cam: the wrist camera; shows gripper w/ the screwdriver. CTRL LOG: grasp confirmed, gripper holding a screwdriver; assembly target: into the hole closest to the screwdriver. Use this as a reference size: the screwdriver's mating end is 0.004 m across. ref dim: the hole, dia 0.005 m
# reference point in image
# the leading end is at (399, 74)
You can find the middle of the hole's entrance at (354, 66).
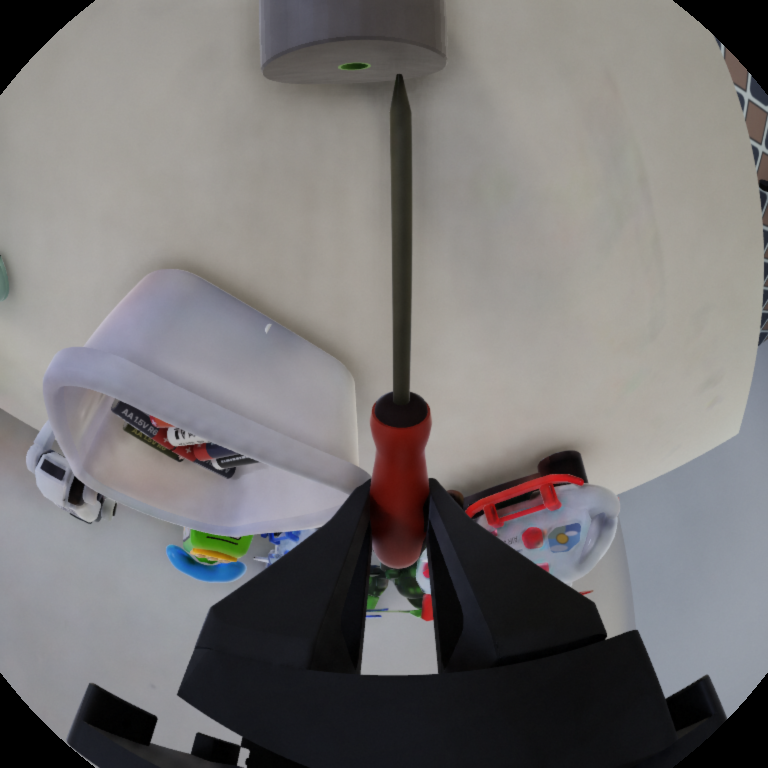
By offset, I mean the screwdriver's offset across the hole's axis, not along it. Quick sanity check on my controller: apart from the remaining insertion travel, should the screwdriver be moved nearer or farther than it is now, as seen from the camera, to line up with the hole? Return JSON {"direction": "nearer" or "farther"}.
{"direction": "farther"}

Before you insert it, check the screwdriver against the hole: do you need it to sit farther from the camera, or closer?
Farther

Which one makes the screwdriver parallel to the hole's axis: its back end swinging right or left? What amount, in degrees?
0°

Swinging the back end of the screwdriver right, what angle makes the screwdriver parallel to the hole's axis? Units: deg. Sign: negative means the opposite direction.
0

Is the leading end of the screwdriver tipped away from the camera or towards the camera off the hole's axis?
away

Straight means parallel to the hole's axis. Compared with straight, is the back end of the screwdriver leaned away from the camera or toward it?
Toward the camera
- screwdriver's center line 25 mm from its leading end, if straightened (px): (401, 199)
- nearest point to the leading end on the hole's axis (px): (354, 78)
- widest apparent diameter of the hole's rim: 27 px
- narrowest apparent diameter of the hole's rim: 6 px
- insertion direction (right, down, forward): [-0.02, -0.77, -0.64]
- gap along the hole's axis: 3 mm
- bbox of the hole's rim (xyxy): [340, 63, 367, 69]
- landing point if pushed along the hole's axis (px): (399, 62)
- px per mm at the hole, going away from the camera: 1.3
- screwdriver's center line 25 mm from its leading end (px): (401, 200)
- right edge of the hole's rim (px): (368, 65)
